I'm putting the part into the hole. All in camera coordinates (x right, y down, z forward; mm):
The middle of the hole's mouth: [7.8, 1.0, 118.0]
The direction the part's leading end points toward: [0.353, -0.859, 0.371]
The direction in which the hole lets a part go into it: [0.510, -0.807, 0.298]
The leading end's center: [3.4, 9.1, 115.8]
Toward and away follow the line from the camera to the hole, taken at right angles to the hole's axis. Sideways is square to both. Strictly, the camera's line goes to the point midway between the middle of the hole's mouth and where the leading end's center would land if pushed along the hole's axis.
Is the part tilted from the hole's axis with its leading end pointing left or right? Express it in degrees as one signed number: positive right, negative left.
-10

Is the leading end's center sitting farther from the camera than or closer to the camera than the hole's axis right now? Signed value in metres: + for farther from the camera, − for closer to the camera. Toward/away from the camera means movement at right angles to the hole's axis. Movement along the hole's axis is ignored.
0.0006

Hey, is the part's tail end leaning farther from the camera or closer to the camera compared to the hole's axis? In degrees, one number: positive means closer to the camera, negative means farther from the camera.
4

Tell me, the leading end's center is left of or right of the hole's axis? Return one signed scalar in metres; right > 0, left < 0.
0.0006
